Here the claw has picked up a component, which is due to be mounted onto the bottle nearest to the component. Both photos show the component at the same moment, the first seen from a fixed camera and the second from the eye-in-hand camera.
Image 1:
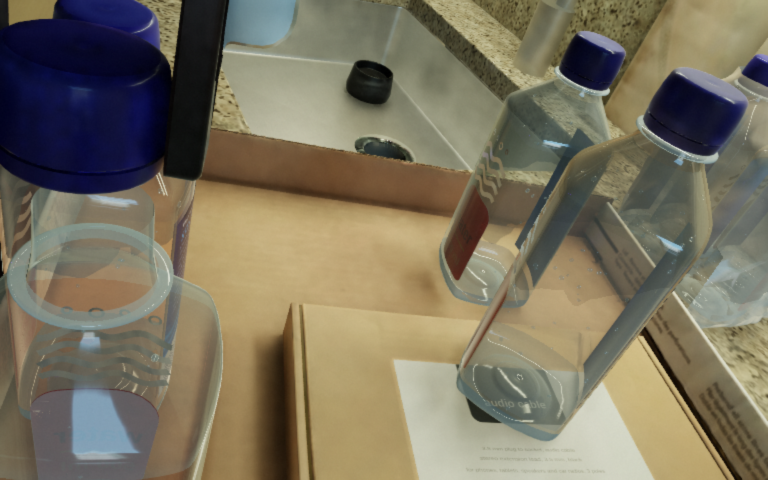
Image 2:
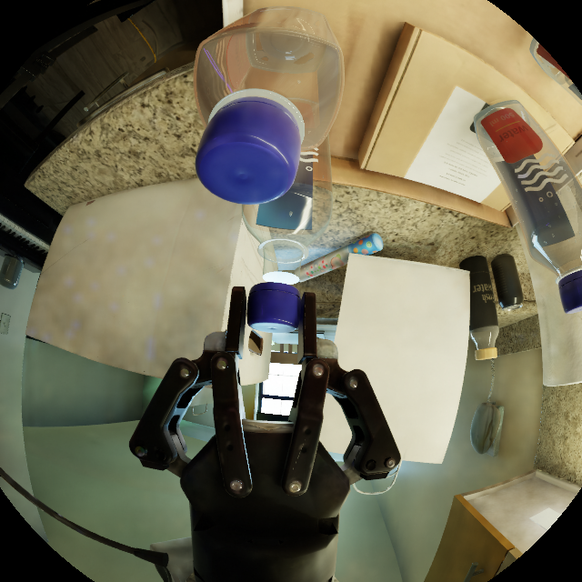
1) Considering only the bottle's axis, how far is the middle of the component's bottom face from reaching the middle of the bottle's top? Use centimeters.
1.0 cm

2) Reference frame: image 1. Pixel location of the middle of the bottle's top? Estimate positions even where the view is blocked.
(95, 205)

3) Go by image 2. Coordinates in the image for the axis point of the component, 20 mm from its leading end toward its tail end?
(272, 324)

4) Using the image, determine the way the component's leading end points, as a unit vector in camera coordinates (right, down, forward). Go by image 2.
[0.05, -0.93, 0.37]

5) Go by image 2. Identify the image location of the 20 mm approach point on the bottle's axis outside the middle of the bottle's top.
(278, 310)

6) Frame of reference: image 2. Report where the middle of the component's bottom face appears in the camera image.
(275, 291)

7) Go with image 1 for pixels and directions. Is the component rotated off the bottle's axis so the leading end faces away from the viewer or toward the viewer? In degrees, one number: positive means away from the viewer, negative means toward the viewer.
-3.8

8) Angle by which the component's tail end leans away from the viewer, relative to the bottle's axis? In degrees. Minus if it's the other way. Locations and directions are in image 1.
+3.8

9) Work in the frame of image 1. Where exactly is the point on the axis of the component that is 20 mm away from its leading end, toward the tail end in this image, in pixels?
(85, 57)

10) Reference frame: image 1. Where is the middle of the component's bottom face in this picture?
(83, 154)

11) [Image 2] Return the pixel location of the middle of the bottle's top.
(280, 278)

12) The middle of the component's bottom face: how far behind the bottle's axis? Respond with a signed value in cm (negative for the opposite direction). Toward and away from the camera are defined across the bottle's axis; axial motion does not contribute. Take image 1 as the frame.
+0.4

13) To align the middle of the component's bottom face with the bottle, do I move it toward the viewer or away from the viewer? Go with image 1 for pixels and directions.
Toward

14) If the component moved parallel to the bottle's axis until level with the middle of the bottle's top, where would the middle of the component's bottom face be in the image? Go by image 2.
(276, 276)

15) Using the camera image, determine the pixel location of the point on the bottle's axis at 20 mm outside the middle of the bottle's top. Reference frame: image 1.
(96, 119)

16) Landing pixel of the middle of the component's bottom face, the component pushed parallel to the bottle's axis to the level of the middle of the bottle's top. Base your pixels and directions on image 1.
(83, 193)
